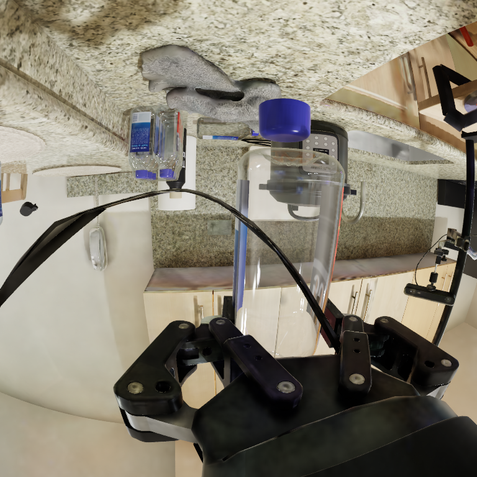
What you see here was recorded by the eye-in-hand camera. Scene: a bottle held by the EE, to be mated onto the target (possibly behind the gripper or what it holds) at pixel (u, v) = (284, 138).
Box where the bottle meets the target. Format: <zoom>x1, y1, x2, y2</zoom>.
<zoom>180, 50, 400, 270</zoom>
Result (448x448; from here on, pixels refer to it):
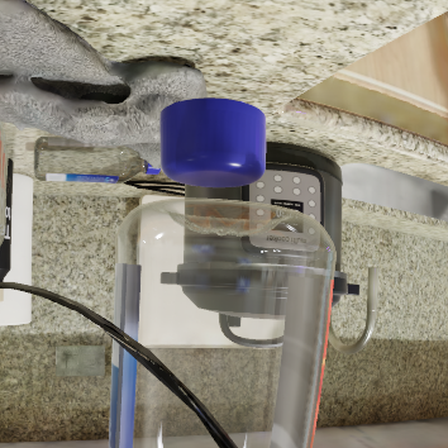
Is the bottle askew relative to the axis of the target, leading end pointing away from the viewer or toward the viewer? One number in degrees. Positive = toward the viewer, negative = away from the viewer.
2.0
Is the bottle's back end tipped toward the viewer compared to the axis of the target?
No
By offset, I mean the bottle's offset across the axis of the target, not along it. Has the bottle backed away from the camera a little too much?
Yes
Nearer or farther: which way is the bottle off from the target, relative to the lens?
Farther
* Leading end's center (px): (224, 210)
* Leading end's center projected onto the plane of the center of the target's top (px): (224, 183)
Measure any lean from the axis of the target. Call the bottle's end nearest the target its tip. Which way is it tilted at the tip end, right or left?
right
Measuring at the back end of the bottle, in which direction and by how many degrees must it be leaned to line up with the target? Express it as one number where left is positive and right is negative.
-1.7°
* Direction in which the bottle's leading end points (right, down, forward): [0.04, -0.97, -0.24]
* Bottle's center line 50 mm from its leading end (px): (213, 373)
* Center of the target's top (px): (213, 179)
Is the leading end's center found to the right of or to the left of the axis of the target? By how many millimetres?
Right, 3.4 mm
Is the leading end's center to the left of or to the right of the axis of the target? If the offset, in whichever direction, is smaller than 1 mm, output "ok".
Right
